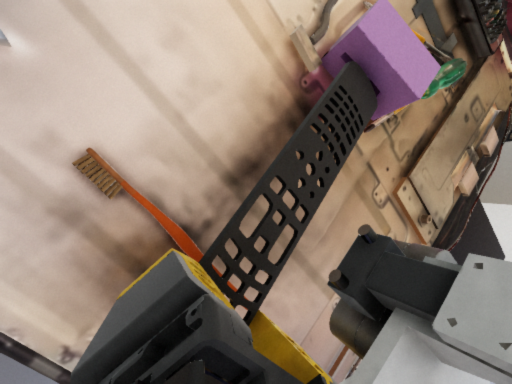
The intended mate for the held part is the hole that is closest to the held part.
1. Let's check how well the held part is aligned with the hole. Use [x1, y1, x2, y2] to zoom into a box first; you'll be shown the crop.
[190, 10, 440, 260]
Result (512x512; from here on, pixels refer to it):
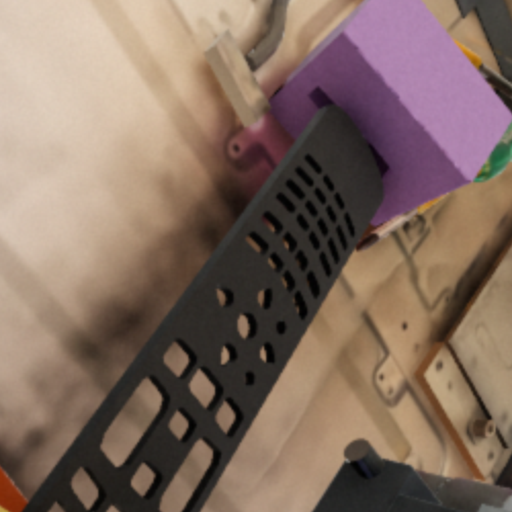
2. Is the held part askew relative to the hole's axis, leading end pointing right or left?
Left
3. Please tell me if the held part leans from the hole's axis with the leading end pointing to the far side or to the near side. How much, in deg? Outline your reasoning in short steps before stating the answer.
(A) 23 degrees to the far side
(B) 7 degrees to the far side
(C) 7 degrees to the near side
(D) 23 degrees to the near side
If it were straight, the held part would be seen about 44° from end-on
It's seen about 37° from end-on
Its tail end leans 44 - 37 = 7° to the near side, so its leading end points to the far side
Answer: B
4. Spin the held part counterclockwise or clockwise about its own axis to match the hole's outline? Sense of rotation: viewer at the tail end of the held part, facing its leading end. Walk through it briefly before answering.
Across its leading end, its midline runs from (345, 119) to (373, 169)
Matched to the hole, that would run from (339, 122) to (379, 166)
So it's rolled about 13° clockwise
Answer: Counterclockwise
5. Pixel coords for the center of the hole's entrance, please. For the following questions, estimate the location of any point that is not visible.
(351, 133)
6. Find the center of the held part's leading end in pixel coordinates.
(359, 144)
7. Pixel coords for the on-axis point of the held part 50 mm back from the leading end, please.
(313, 215)
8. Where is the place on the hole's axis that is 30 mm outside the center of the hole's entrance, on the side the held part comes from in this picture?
(317, 177)
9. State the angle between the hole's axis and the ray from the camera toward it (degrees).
44 degrees
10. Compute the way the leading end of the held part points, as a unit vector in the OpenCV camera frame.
[0.53, -0.73, 0.42]
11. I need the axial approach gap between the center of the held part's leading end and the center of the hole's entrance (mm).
3.2 mm
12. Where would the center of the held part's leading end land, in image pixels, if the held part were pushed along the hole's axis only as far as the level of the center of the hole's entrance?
(363, 140)
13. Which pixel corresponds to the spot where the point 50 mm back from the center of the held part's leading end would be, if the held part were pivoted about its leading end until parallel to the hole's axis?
(301, 220)
